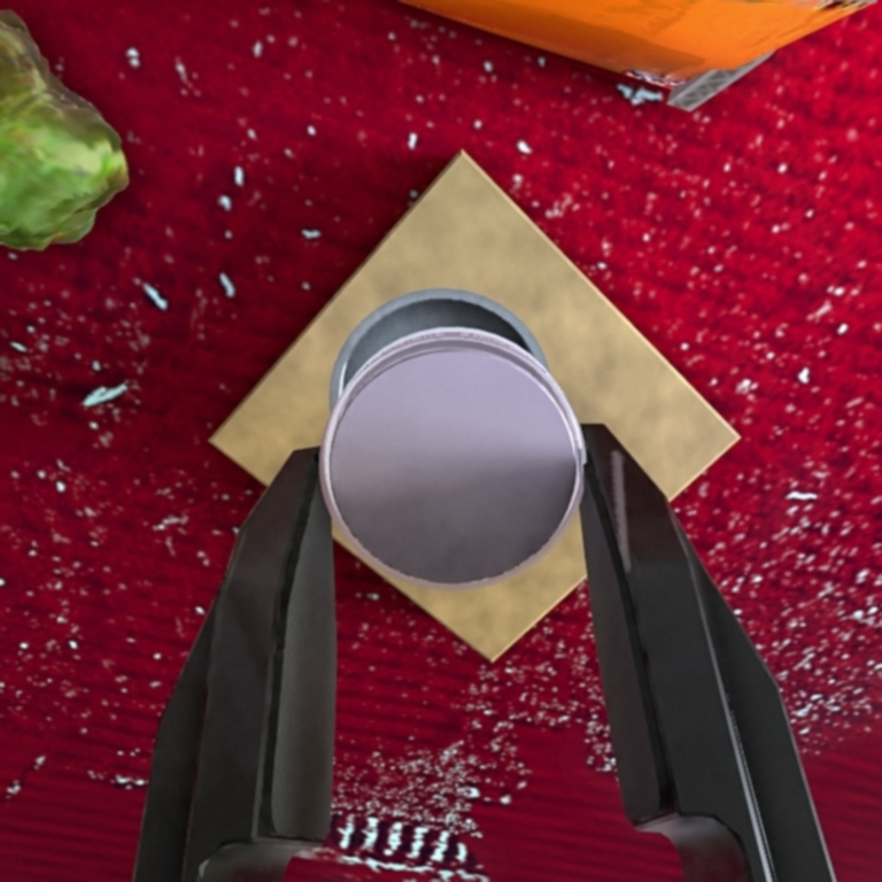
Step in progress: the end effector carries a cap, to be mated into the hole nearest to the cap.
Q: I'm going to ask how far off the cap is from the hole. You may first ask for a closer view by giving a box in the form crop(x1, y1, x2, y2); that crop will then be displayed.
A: crop(220, 190, 630, 600)
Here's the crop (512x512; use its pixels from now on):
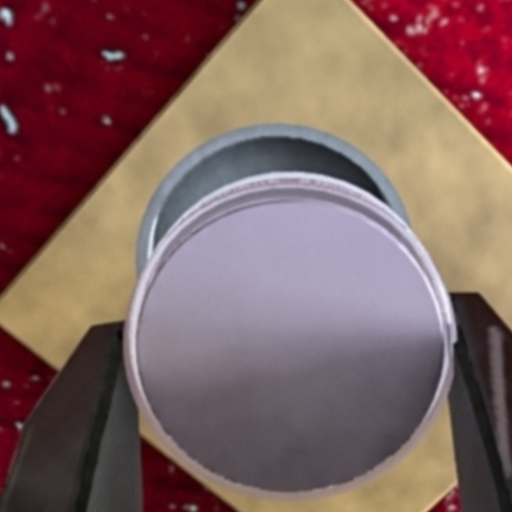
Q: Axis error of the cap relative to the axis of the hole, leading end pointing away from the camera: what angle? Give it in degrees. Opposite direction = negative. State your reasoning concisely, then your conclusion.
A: If it were straight, the cap would be seen about 19° from end-on
It's seen about 17° from end-on
Its back end leans 19 - 17 = 2° nearer to the camera, so its leading end points further from the camera
Answer: +2
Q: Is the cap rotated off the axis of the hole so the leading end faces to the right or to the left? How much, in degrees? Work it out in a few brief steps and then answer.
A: Leading end at (289, 320)
10 mm back along its center line: (289, 344)
If it were straight, that would be at (294, 348)
The difference has a component of 4.3 px to the left
At about 8.53 px/mm, that's 4.3 / 8.53 = 0.5 mm
Its back end leans asin(0.5 / 10) = 3° that way, so its leading end points to the right
Answer: 3 deg right
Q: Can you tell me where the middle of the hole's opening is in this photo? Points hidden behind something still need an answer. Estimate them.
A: (276, 265)
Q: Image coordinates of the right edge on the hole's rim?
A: (402, 244)
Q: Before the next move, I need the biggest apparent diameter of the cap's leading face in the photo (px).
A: 297
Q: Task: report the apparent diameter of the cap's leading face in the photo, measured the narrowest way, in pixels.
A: 283
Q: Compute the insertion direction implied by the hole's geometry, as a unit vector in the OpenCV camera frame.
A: [-0.04, -0.32, 0.95]
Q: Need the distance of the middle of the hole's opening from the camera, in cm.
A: 13.4 cm
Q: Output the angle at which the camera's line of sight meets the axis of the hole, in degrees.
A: 15
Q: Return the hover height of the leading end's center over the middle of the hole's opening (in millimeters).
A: 28.4
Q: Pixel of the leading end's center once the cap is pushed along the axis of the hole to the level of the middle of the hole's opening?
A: (279, 262)
